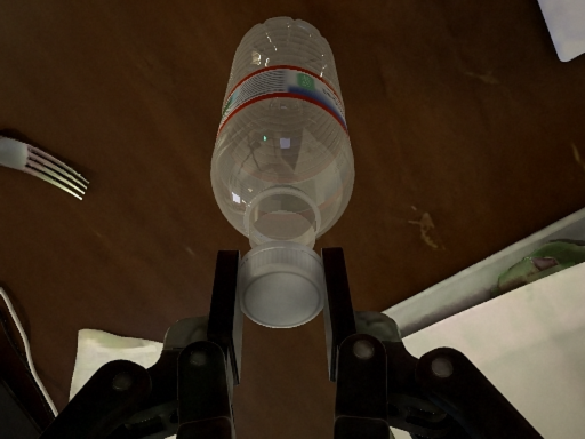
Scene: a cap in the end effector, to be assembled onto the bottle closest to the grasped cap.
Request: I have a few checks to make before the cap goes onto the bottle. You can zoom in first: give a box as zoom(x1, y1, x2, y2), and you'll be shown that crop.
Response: zoom(170, 130, 390, 350)
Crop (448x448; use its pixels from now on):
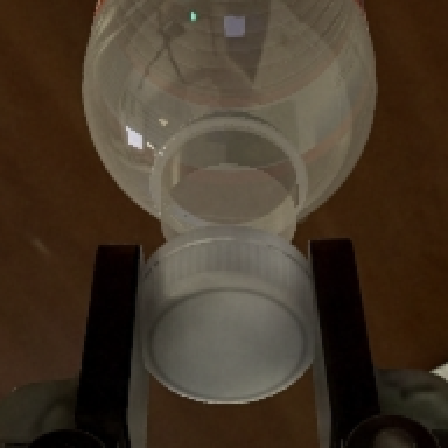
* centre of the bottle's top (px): (228, 220)
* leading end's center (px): (227, 293)
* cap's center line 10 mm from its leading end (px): (227, 338)
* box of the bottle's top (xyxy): [159, 163, 297, 274]
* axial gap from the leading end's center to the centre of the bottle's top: 24.9 mm
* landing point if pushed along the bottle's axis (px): (228, 202)
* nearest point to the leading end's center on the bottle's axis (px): (227, 312)
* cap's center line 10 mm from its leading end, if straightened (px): (226, 335)

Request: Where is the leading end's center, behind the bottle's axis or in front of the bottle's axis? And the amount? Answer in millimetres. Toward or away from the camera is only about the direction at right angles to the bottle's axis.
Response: 4.0 mm in front

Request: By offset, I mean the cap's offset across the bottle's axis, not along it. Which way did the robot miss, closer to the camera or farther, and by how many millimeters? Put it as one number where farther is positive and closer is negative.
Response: -4.0 mm

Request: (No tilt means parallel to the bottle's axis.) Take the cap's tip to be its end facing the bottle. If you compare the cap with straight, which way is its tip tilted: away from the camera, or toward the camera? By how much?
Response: Toward the camera, 3 degrees
